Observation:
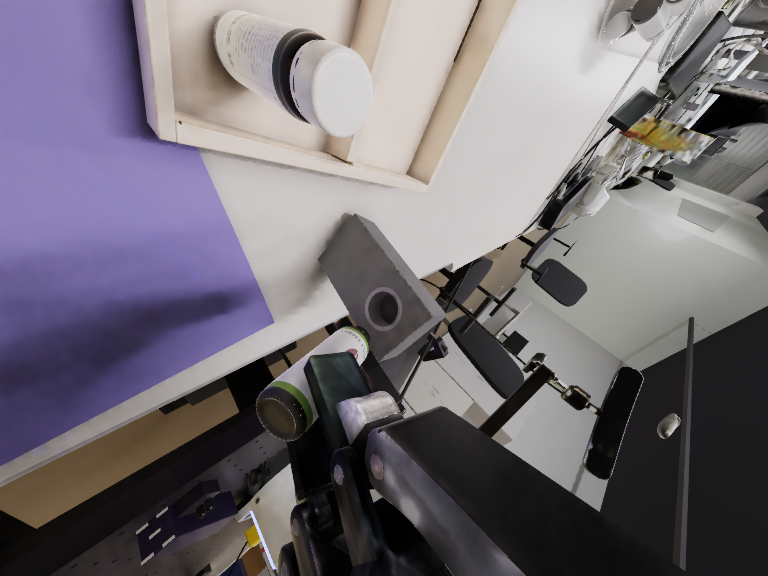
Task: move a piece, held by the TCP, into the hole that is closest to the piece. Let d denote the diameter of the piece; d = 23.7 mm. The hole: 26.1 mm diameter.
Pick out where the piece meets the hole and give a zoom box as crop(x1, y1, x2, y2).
crop(180, 230, 400, 450)
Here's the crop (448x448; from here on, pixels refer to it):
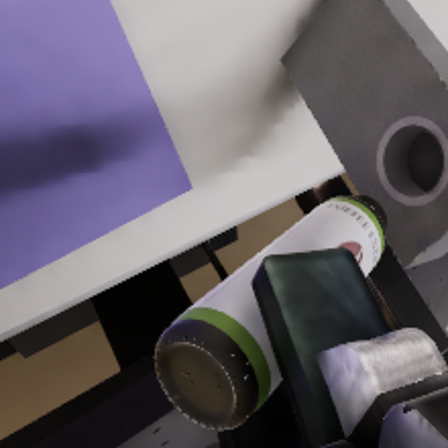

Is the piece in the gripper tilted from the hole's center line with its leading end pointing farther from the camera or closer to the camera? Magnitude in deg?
9° farther

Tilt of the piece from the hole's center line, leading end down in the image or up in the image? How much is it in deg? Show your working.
Leading end at (363, 218)
50 mm back along its center line: (264, 317)
If it were straight, that would be at (227, 240)
The difference has a component of 79.0 px down in the image
At about 4.6 px/mm, that's 79.0 / 4.6 = 17.2 mm
Its back end leans asin(17.2 / 50) = 20° that way, so its leading end points up in the image
So: 20° up

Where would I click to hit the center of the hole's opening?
(412, 160)

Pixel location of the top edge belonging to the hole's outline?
(409, 125)

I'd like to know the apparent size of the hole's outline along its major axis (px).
72

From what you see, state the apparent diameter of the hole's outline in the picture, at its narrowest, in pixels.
60

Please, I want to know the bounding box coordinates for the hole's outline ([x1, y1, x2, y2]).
[383, 125, 443, 196]

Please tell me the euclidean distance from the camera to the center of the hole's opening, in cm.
18.2 cm

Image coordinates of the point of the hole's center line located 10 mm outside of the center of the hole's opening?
(397, 160)

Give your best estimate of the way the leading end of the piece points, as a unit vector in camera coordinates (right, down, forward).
[0.35, -0.26, 0.90]

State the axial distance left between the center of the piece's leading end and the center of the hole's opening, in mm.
28.9

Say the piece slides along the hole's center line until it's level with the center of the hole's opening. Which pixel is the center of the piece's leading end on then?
(413, 210)
